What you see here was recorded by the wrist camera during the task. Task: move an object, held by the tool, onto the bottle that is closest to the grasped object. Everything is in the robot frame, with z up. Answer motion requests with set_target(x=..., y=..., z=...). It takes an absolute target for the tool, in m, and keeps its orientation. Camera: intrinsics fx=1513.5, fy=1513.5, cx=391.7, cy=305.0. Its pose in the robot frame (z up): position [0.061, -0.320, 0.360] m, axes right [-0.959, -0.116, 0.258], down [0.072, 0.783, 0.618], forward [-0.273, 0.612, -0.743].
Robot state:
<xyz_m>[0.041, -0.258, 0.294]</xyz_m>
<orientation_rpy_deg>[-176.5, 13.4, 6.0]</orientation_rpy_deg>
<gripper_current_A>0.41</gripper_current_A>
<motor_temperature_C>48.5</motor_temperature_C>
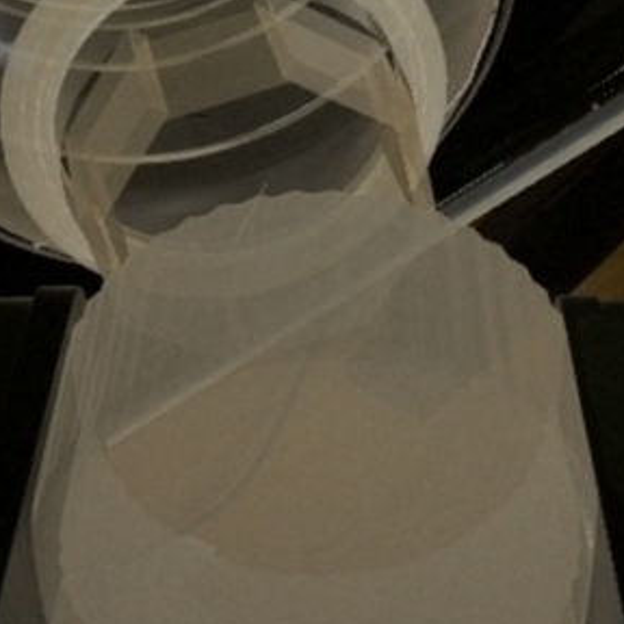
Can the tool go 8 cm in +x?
set_target(x=0.121, y=-0.258, z=0.294)
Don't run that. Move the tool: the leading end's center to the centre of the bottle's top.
set_target(x=0.041, y=-0.258, z=0.276)
